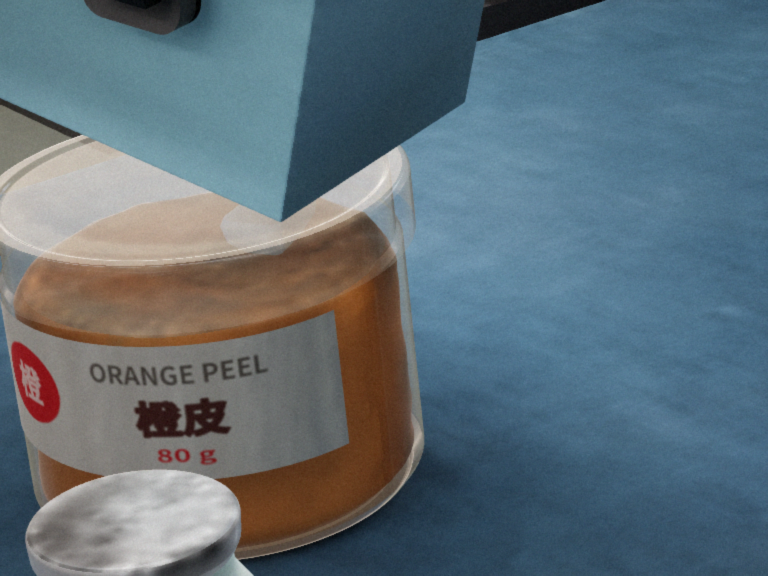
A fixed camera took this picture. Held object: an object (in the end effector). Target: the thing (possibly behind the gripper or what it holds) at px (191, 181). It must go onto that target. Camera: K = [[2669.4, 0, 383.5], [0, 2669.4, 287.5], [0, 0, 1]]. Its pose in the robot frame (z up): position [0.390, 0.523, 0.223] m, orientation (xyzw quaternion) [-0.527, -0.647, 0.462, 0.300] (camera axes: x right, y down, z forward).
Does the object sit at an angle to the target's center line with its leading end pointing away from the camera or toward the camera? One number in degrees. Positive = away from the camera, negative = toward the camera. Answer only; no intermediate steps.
9

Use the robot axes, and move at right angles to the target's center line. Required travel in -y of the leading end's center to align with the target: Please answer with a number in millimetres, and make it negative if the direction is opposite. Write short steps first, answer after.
Move right ≈ -9.7 mm, along [-0.36, 0.93, 0.00]
Move away from the camera ≈ -13.8 mm, along [-0.93, -0.36, 0.00]
y: -9.7 × 0.93 + -13.8 × -0.36 = -4.1 mm
=> 4.1

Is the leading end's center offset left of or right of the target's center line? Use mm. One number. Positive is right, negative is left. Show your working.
Leading end at (230, 97), target at (191, 181)
Gap along the axis ≈ 11.5 mm
Pushed straight on, it lands at (237, 151)
Its miss has a component of 49.2 px right
Scale that way ≈ 5.06 px/mm
Offset = 49.2 / 5.06 = 9.7 mm
=> 9.7

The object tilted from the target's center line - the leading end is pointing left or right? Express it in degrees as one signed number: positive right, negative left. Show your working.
Leading end at (230, 97)
20 mm back along its center line: (242, 6)
If it were straight, that would be at (217, 1)
The difference has a component of 24.1 px right
At about 5.13 px/mm, that's 24.1 / 5.13 = 4.7 mm
Its rear end leans asin(4.7 / 20) = 14° that way, so its leading end points left
=> -14

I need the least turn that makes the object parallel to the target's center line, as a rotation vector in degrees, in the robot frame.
[16, -3, 0]

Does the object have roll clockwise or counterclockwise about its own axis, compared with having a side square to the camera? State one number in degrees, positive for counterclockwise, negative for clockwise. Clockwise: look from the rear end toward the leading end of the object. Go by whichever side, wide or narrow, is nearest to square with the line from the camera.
-30

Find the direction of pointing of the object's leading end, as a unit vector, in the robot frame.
[-0.06, -0.28, -0.96]

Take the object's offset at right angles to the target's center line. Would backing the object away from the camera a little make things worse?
Yes

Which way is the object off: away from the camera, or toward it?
away
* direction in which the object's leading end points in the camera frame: [-0.15, 0.85, 0.51]
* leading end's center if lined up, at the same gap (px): (183, 126)
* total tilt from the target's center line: 16°
